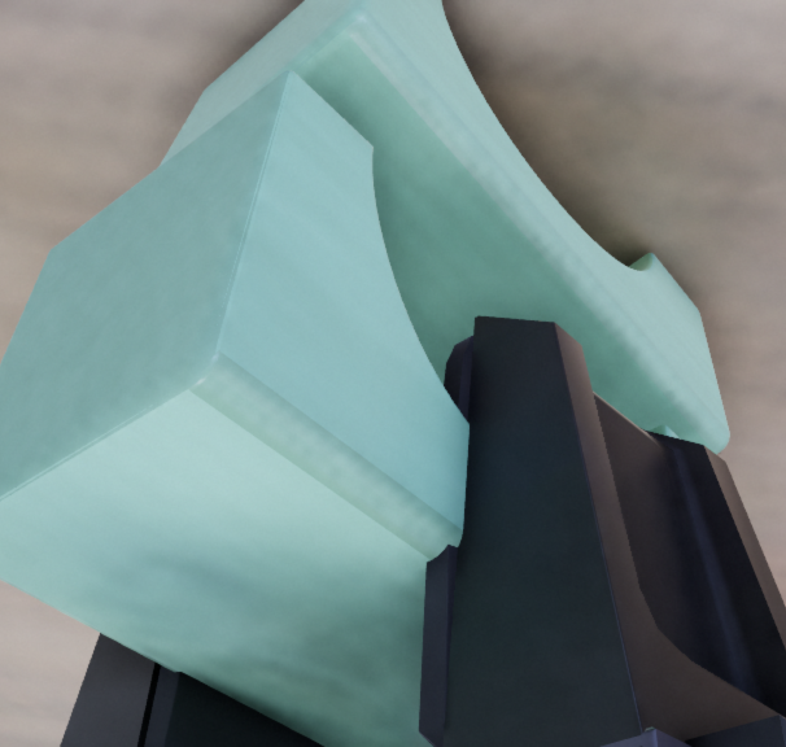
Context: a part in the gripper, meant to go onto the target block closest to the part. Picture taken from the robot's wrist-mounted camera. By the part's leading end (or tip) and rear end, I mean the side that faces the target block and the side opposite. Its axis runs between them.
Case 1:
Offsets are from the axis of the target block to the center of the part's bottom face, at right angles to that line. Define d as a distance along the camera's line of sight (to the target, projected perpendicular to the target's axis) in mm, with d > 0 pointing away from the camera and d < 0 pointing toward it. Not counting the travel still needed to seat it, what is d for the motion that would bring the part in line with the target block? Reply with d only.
2.4

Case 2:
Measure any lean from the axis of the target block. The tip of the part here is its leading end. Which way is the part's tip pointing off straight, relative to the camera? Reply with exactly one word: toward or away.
toward

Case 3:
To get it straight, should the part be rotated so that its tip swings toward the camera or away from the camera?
Away from the camera

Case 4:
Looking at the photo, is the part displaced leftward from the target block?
Yes

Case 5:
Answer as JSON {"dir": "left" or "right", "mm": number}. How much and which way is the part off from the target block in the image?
{"dir": "left", "mm": 3.4}

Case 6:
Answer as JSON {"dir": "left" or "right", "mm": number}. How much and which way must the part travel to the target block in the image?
{"dir": "right", "mm": 3.4}
